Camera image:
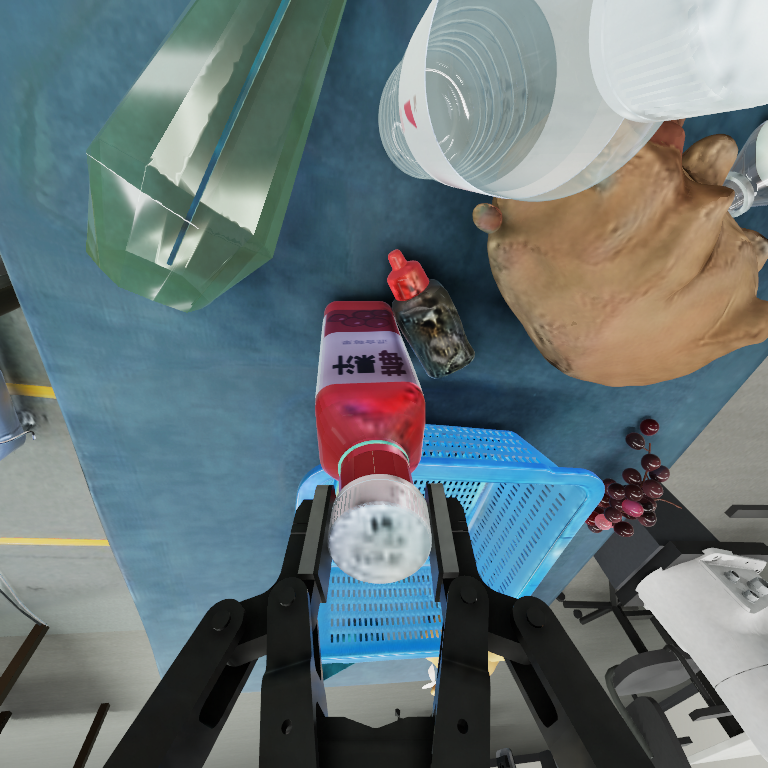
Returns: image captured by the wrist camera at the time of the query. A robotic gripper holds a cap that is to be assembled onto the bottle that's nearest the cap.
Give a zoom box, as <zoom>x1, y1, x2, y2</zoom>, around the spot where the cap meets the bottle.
<zoom>310, 430, 450, 570</zoom>
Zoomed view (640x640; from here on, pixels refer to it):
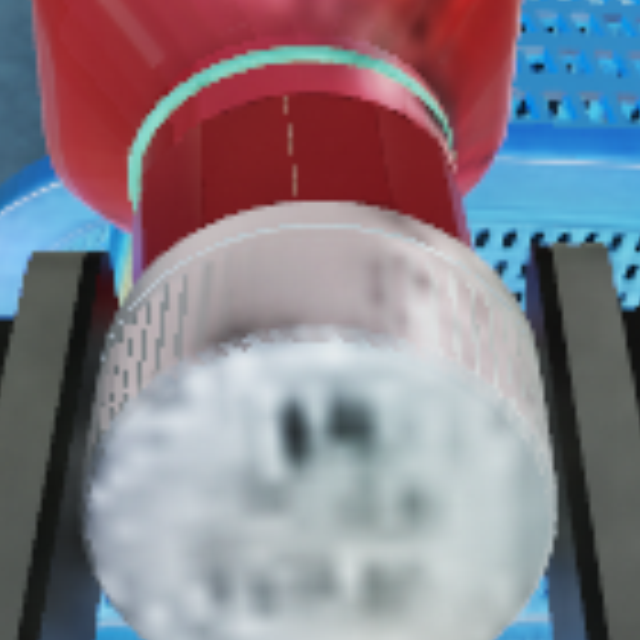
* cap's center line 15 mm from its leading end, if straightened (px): [337, 543]
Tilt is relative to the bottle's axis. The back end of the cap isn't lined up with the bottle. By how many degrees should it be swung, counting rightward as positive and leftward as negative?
+5°
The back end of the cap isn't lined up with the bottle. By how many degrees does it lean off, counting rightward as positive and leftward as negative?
-5°
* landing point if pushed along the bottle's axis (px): [310, 303]
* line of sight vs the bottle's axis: 52 degrees
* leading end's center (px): [320, 388]
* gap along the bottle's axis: 10 mm
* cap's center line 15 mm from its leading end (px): [318, 515]
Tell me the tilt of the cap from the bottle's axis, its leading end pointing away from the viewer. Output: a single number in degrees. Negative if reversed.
14
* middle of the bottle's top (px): [308, 318]
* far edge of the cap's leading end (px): [334, 558]
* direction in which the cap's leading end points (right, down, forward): [0.00, -0.34, 0.94]
